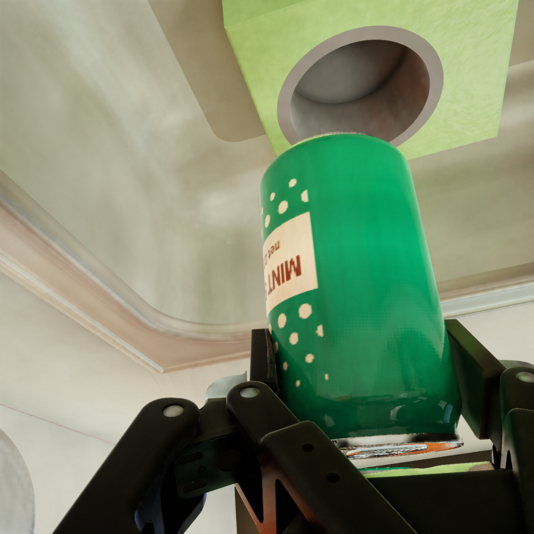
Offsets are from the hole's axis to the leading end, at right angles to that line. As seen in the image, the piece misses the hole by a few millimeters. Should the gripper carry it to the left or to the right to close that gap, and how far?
To the right, 17.6 mm
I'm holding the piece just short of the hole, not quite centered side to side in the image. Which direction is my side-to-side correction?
Rightward.
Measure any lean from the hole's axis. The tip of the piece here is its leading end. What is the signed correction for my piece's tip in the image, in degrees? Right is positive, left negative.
-4°
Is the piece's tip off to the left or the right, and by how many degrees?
The right, 4°
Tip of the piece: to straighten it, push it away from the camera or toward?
Away
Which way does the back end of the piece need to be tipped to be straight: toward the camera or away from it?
The back end needs to be tipped toward the camera.
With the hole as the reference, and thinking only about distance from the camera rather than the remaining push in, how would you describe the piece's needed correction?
Further from the camera
